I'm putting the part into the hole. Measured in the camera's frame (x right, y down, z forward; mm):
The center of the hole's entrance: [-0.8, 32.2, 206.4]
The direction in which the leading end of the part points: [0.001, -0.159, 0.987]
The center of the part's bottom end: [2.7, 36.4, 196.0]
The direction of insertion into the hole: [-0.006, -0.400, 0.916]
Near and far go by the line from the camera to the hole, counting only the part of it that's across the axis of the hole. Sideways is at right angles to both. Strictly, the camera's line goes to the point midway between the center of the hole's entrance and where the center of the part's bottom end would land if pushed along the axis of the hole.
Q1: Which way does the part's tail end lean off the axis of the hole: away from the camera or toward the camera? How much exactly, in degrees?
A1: 14° toward
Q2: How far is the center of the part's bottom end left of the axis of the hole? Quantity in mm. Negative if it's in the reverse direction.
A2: -3.4
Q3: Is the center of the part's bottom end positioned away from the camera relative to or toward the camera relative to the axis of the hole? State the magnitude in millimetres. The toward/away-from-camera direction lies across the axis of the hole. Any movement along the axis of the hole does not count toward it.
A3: 0.2 mm toward
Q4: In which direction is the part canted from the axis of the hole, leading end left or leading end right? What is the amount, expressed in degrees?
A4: 0°
